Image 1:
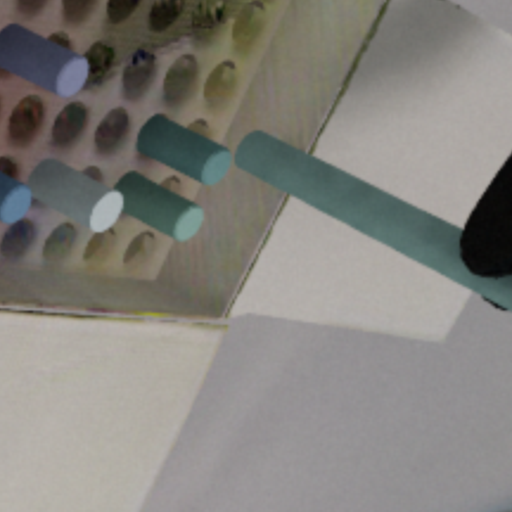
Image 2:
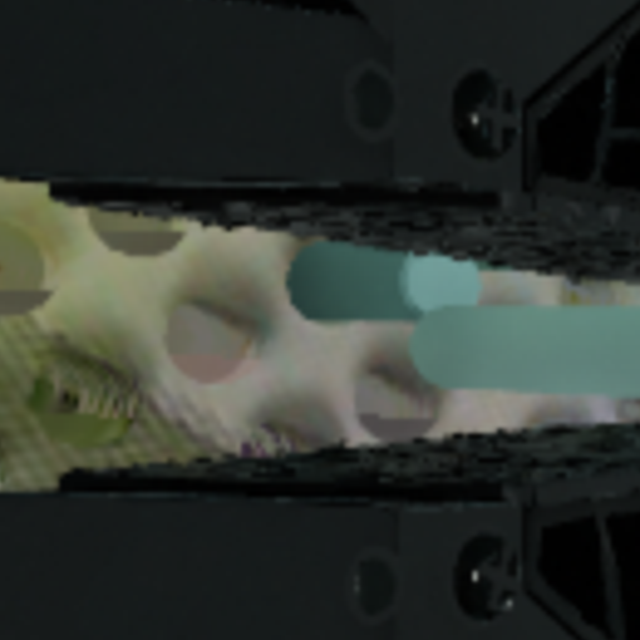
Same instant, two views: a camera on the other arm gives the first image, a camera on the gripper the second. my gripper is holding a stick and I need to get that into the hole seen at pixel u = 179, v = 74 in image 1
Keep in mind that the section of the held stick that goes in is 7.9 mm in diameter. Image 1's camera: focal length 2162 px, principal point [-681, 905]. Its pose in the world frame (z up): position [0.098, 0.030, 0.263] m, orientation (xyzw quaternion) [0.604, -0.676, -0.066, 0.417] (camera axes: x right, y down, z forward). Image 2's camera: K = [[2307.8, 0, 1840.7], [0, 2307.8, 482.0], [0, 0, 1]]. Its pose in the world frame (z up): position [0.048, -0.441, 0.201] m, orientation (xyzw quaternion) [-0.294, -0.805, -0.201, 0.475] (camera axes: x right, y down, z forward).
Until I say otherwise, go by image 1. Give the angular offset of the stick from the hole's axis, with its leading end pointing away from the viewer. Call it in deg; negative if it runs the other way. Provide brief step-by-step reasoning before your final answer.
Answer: If it were straight, the stick would be seen about 56° from end-on
It's seen about 56° from end-on
Its back end leans 56 - 56 = 0°
=> 0

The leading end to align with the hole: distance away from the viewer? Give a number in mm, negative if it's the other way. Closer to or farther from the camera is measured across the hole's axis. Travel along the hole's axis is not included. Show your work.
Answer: Image 1: leading end at [248, 148], hole at [179, 74]
Image 2: leading end at [448, 347], hole at [215, 339]
Let g be the gap along the axis, d the offset away from image 1's camera, and s the offset downward in image 1
s ≈ 6.8 mm
In image 1 it looks 19.1 mm out along the axis: 0.8 g + 0.59 d = 19.1
In image 2 it looks 0.1 mm across the axis (down is positive): -0.94 d - 0.33 s = 0.1
Solving: g = 25.7 mm, d = -2.5 mm
=> +2.5
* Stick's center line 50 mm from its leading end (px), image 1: [447, 249]
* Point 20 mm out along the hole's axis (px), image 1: [252, 108]
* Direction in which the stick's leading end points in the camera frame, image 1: [-0.47, -0.60, 0.64]
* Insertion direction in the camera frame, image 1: [-0.48, -0.59, 0.64]
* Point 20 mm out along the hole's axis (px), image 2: [333, 342]
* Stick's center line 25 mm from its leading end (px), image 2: [619, 352]
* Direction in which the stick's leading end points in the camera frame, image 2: [-0.89, -0.04, 0.45]
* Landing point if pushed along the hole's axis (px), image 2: [294, 342]
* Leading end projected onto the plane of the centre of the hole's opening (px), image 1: [155, 103]
